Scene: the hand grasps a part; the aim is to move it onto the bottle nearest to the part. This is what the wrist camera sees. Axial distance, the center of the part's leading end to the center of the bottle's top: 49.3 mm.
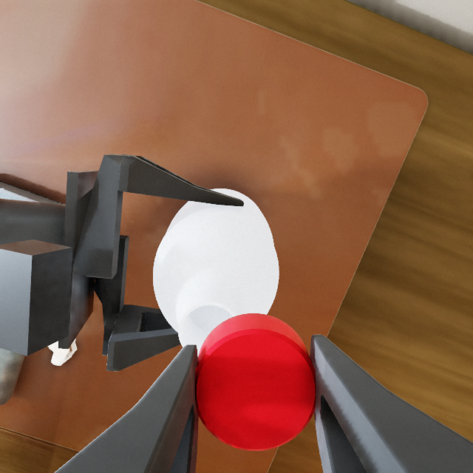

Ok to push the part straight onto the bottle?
No. Swing the part's back end 5.0 degrees away from the camera, pivoting on its leading end. Move the part 14.3 mm left and 9.3 mm away from the camera. Then push it straight on.
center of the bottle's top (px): [209, 332]
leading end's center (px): [253, 368]
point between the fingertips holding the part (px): [253, 359]
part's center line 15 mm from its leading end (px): [255, 391]
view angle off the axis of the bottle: 21.9 degrees
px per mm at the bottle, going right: 2.6
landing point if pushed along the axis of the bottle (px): [246, 309]
